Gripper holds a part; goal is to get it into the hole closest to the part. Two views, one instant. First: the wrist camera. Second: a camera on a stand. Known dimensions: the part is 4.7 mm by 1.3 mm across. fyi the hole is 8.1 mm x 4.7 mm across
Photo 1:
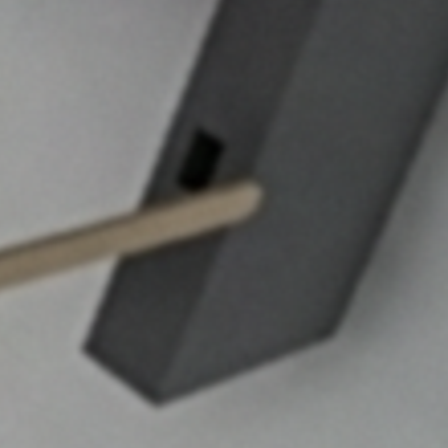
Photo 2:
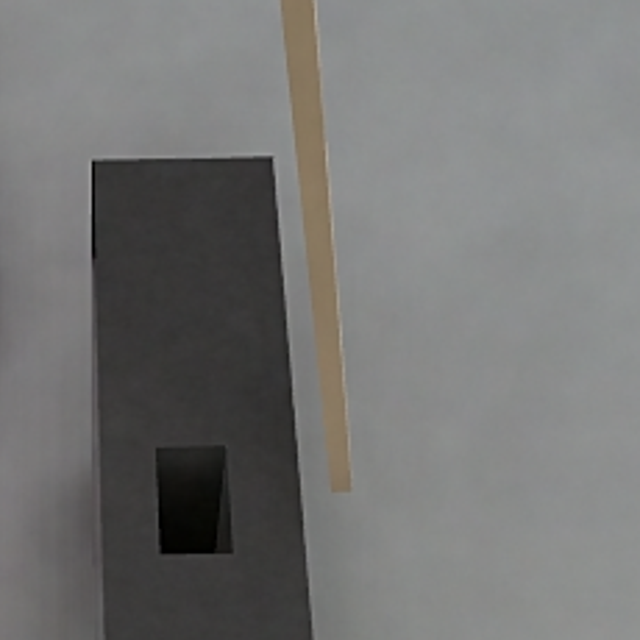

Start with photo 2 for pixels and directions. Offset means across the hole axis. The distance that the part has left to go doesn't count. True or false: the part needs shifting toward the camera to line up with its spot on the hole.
True

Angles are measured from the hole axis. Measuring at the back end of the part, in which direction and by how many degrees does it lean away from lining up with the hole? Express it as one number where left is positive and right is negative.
+6°

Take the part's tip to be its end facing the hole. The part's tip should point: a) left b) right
a

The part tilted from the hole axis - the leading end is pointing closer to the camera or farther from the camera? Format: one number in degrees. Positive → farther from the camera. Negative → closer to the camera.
11

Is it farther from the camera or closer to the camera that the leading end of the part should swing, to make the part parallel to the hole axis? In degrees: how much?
11° closer

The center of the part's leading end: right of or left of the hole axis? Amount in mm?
9.0 mm right
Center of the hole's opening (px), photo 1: [200, 163]
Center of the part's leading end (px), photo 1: [255, 195]
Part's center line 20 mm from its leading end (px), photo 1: [126, 233]
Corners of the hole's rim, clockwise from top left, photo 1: [197, 124], [226, 144], [202, 201], [174, 182]
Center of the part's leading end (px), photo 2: [340, 465]
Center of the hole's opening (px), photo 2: [193, 499]
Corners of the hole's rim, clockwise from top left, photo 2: [155, 447], [226, 446], [233, 554], [160, 555]
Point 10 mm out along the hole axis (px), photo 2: [200, 418]
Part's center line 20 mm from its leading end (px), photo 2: [329, 337]
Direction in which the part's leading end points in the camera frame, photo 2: [0.17, 0.39, 0.90]
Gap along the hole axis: 1.8 mm
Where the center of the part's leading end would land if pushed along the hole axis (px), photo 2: [337, 479]
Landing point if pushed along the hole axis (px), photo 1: [263, 193]

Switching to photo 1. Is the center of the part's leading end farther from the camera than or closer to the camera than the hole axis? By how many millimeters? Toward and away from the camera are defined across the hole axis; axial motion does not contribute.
7.9 mm closer

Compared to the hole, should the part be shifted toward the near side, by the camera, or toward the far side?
Toward the far side, 7.9 mm.
